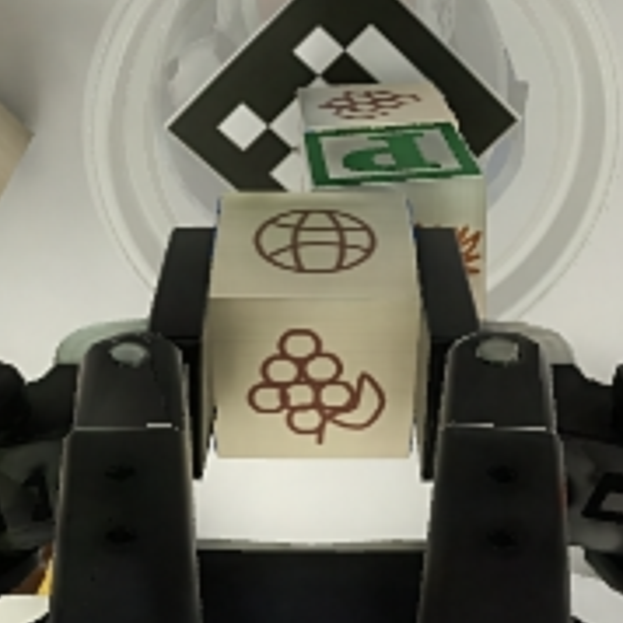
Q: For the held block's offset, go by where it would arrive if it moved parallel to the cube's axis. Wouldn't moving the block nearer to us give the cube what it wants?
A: No
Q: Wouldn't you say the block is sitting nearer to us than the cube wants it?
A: Yes
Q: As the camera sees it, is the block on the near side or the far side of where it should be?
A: the near side
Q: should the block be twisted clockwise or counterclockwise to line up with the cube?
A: counterclockwise
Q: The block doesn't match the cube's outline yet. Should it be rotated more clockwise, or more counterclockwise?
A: It should be rotated more counterclockwise.
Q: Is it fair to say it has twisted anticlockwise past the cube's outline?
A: No
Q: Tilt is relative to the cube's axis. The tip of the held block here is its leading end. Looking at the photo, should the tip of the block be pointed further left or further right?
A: It should be pointed further left.
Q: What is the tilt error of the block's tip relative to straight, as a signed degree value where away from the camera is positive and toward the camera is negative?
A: -7°
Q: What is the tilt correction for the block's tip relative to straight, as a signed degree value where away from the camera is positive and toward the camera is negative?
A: +7°
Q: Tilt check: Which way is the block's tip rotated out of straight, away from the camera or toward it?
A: The tip is rotated 7° toward the camera.
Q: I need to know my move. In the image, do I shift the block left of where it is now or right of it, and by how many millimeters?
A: Right of it, 15 mm
